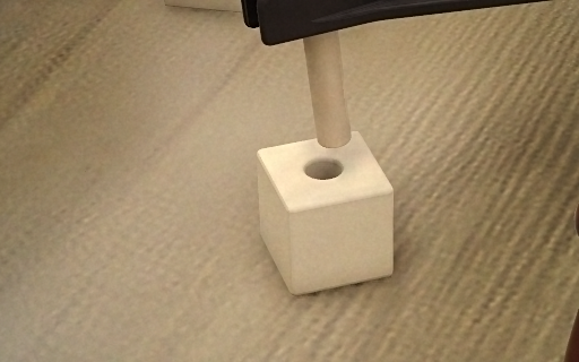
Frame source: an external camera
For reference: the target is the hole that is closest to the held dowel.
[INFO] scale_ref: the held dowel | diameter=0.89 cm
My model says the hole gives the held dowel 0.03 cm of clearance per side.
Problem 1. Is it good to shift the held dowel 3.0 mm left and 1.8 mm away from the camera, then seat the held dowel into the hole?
Not yet. Swing the held dowel's tail end 5° right and 2° away from the camera, pivoting on its lower end. Then make that move, and guide it straight in.
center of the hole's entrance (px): (323,167)
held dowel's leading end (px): (334,138)
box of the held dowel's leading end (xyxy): [317, 129, 351, 149]
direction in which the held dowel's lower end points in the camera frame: [0.12, 0.80, 0.59]
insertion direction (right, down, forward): [0.03, 0.83, 0.56]
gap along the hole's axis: 9.8 mm
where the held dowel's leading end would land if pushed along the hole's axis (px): (335,170)
